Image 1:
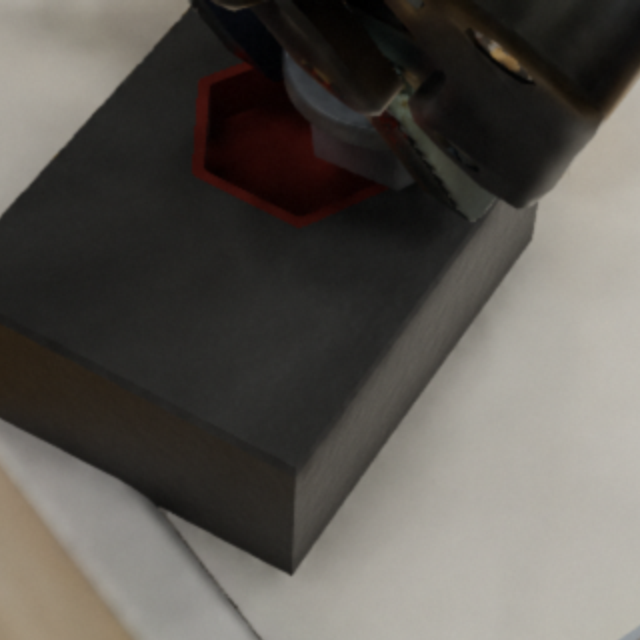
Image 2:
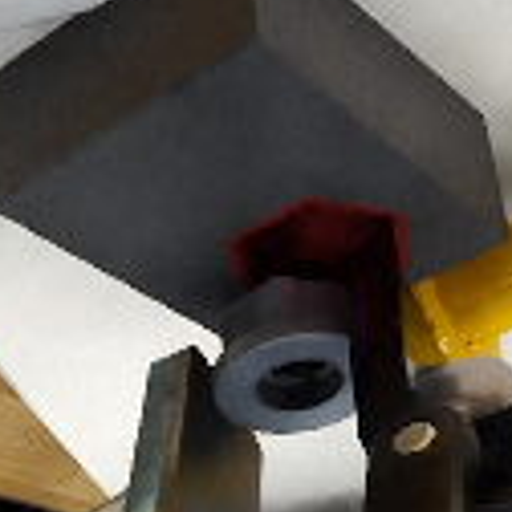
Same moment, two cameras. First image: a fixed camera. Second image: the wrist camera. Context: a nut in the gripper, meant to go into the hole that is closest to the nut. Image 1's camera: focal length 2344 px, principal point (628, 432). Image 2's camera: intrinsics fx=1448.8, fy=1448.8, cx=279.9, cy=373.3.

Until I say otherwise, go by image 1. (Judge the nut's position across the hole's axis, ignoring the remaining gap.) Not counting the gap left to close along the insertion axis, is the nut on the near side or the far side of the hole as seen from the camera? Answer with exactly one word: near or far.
near

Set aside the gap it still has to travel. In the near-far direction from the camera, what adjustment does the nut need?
Move it farther from the camera.

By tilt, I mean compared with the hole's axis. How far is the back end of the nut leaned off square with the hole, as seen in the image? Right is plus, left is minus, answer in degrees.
-7°
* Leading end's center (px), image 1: (397, 120)
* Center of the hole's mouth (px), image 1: (303, 130)
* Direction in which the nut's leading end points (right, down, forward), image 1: [-0.02, 0.56, 0.83]
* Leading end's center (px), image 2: (285, 319)
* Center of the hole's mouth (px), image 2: (319, 256)
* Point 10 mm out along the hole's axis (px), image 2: (327, 317)
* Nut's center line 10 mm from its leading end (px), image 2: (297, 376)
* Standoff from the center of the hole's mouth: 4 mm
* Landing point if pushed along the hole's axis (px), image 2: (283, 296)
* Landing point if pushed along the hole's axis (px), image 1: (395, 143)
